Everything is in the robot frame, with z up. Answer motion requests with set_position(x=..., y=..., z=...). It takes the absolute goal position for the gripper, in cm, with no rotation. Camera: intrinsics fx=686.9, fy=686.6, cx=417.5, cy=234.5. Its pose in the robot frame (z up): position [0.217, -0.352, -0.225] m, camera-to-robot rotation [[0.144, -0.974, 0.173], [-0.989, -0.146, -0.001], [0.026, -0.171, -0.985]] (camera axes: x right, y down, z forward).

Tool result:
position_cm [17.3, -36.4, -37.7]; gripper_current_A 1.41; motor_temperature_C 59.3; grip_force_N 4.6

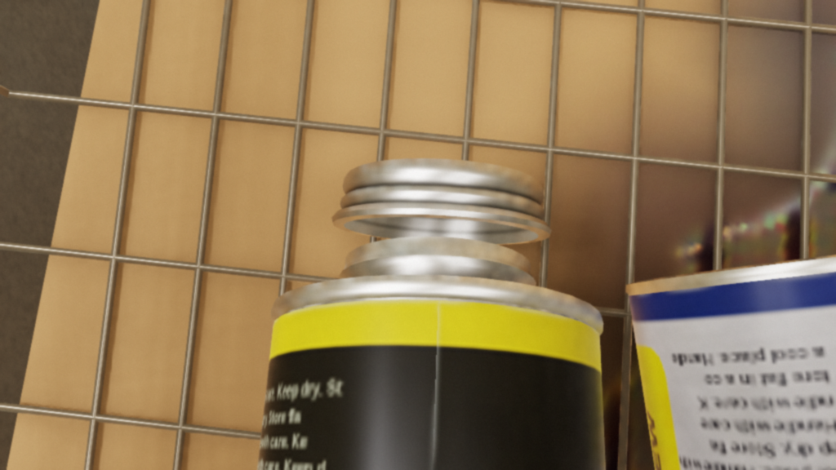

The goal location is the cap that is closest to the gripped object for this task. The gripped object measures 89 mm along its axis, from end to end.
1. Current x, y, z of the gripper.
[17.3, -36.4, -37.7]
